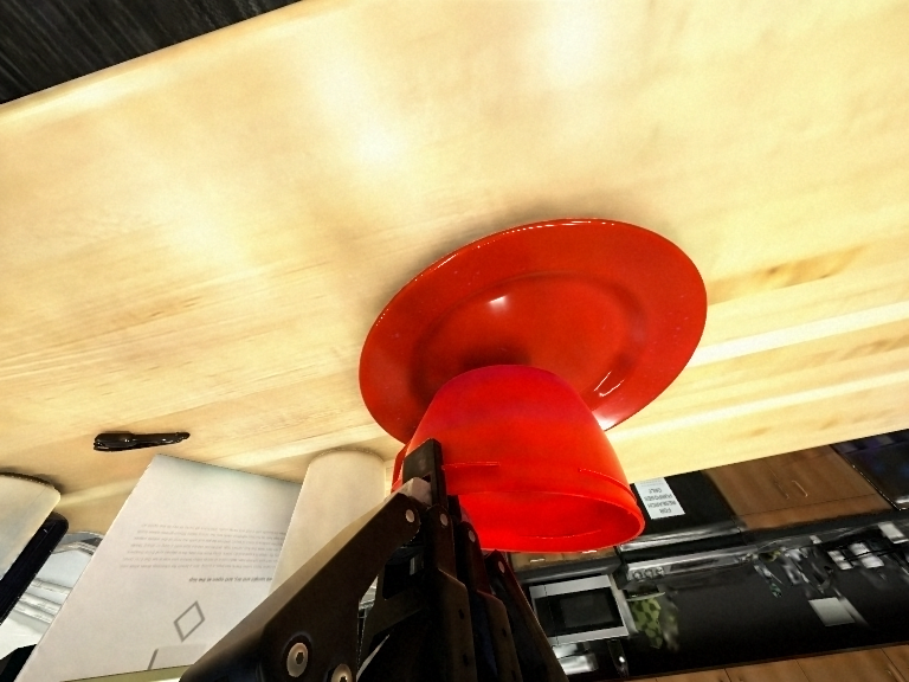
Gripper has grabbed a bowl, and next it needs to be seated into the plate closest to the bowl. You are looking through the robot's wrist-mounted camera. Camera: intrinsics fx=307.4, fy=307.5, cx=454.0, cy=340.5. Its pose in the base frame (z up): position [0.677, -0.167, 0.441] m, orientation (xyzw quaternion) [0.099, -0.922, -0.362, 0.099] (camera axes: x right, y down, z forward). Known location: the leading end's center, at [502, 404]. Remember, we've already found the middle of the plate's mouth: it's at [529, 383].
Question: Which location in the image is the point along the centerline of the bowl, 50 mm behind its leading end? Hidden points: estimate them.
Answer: [506, 473]
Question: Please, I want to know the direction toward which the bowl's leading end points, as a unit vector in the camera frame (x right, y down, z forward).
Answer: [0.06, -0.73, 0.68]
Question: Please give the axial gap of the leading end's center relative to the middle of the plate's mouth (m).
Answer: 0.0154 m
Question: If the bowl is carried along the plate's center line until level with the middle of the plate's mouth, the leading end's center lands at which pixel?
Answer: [497, 387]
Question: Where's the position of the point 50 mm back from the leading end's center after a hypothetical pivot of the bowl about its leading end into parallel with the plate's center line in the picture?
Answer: [520, 471]
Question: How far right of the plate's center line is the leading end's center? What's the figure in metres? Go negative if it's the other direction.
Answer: -0.0246
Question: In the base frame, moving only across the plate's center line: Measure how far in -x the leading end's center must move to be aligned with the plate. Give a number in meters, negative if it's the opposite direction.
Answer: 0.0238
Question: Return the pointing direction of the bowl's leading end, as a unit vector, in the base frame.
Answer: [-0.15, -0.10, -0.98]
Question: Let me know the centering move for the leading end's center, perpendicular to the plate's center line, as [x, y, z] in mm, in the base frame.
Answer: [-23.8, -8.5, 0.0]
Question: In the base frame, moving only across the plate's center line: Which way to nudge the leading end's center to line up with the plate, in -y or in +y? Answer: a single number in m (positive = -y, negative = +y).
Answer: 0.0085
